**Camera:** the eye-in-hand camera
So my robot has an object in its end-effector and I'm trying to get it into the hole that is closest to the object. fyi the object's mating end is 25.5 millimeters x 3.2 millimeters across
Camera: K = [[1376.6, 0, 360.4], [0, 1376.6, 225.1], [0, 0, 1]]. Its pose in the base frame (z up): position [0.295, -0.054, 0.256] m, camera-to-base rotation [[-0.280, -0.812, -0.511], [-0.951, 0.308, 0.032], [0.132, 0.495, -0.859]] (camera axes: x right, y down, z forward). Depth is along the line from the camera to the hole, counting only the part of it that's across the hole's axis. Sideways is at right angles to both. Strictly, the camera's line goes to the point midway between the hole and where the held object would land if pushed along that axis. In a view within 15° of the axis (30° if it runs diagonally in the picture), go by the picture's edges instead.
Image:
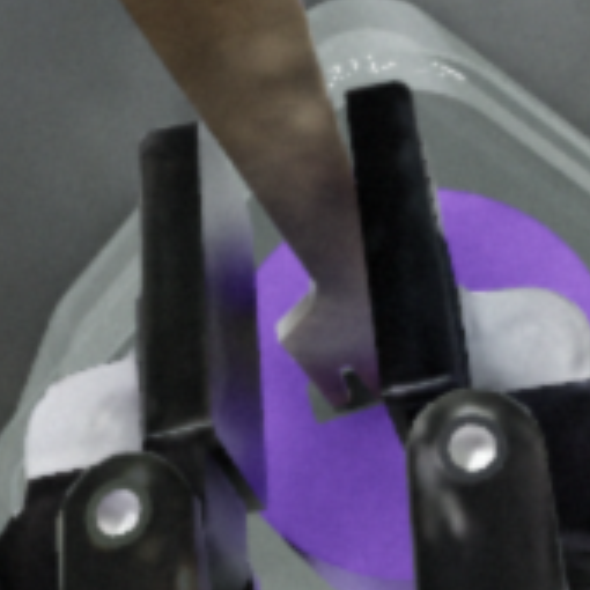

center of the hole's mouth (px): (411, 370)
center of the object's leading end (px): (404, 384)
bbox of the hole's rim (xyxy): [325, 326, 500, 414]
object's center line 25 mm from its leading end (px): (385, 346)
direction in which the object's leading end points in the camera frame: [0.14, 0.33, 0.93]
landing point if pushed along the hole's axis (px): (408, 393)
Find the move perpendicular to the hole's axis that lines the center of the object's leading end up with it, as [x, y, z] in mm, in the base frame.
[2.0, -1.7, -3.1]
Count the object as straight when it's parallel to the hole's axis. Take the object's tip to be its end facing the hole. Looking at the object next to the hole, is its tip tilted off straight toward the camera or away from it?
Its tip is tilted off away from the camera.
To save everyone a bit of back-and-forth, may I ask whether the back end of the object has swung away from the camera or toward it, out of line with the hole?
Toward
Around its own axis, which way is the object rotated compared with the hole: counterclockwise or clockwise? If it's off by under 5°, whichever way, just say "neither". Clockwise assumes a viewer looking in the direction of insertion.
clockwise
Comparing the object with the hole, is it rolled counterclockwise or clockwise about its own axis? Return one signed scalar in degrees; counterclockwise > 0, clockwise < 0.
-7
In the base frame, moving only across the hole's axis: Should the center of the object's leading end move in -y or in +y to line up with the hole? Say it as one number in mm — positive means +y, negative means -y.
-2
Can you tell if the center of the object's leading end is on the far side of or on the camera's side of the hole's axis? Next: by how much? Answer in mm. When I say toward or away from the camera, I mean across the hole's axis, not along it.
camera's side, 4 mm
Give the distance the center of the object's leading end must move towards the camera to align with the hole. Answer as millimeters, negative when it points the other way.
-4
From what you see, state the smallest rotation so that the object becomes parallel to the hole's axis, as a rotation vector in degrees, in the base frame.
[0, 6, 0]
